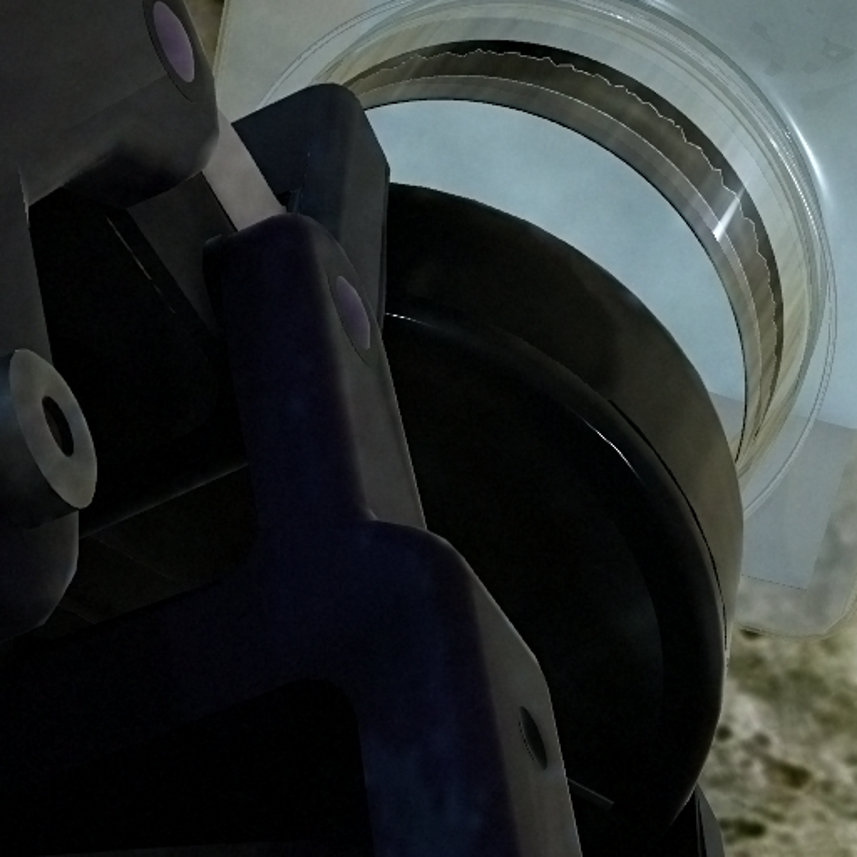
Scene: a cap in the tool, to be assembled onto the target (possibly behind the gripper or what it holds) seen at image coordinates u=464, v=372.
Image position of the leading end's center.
(381, 508)

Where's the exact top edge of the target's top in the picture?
(462, 80)

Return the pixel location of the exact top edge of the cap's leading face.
(367, 175)

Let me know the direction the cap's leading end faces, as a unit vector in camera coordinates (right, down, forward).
[0.16, -0.45, 0.88]

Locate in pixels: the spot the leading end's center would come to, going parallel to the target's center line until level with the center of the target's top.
(443, 416)

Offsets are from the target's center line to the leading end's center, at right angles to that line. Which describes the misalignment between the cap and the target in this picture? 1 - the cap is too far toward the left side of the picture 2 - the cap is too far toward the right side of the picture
1

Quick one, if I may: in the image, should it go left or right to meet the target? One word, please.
right

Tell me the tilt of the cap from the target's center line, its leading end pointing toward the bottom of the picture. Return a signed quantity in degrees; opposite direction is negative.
-4.9

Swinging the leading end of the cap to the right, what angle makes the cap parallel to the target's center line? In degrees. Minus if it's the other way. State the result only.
5.3

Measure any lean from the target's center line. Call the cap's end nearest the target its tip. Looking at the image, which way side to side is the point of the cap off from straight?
Left

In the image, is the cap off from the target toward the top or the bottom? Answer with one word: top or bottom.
bottom

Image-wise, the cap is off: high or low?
Low
